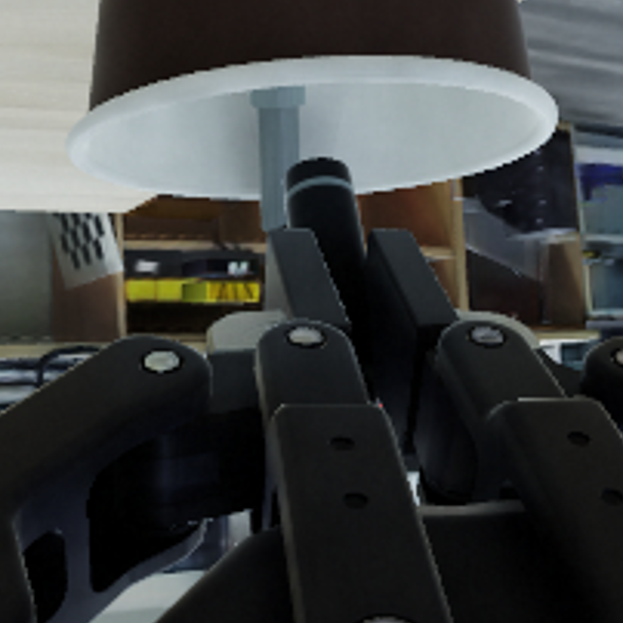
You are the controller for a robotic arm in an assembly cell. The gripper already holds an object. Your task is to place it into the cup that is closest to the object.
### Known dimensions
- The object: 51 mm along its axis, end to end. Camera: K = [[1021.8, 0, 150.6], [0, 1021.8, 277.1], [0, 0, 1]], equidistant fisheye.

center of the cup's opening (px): [313, 151]
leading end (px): [316, 177]
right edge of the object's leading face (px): [350, 173]
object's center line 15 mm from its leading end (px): [326, 246]
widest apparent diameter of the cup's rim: 457 px
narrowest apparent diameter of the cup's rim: 109 px
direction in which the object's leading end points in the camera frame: [-0.03, -0.86, 0.51]
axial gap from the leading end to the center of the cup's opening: 3.8 mm
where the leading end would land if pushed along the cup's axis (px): [315, 157]
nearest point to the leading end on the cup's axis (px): [315, 172]
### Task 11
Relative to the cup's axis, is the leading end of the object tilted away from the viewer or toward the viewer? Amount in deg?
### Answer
24.0° away
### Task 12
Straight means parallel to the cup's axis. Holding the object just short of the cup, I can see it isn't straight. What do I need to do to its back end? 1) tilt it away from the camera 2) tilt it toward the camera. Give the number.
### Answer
1
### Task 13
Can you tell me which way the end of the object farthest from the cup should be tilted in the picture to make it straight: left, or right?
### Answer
Left
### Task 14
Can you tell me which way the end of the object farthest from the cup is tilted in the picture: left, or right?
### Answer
Right
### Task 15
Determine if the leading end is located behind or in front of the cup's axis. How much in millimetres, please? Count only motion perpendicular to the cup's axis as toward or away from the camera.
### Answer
Unclear from this view: somewhere between 2.0 mm in front and 9.0 mm behind. I'd look again from closer, or from another side.
